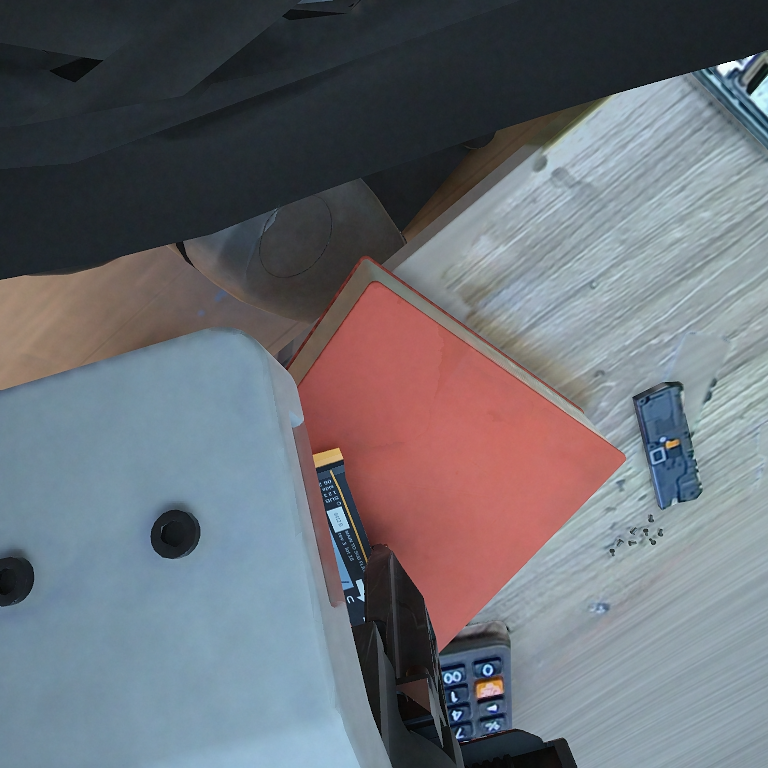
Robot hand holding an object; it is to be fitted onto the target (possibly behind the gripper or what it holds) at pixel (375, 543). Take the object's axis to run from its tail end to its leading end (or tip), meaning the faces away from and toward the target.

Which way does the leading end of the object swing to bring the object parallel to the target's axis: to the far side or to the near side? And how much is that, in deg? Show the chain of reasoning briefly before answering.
If it were straight, the object would be seen about 42° from end-on
It's seen about 41° from end-on
Its tail end leans 42 - 41 = 1° to the near side, so its leading end points to the far side
Answer: 1° to the near side
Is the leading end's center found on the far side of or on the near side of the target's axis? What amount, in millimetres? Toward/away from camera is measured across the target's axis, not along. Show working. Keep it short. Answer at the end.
Leading end at (348, 553), target at (375, 543)
Gap along the axis ≈ 4.3 mm
Pushed straight on, it lands at (348, 545)
Its miss has a component of 1.9 px to the near side
Scale that way ≈ 2.1 px/mm
Offset = 1.9 / 2.1 = 0.9 mm
Answer: 0.9 mm to the near side
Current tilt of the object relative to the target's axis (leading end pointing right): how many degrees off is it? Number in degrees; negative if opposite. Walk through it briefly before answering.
Leading end at (348, 553)
10 mm back along its center line: (349, 572)
If it were straight, that would be at (350, 573)
The difference has a component of 0.3 px left
At about 2.89 px/mm, that's 0.3 / 2.89 = 0.1 mm
Its tail end leans asin(0.1 / 10) = 1° that way, so its leading end points right
Answer: 1
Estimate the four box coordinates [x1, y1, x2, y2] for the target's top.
[126, 278, 633, 719]
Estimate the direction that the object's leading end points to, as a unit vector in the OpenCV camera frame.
[-0.10, -0.41, 0.90]
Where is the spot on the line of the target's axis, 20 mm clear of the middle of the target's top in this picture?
(381, 583)
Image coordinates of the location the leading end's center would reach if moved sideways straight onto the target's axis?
(376, 551)
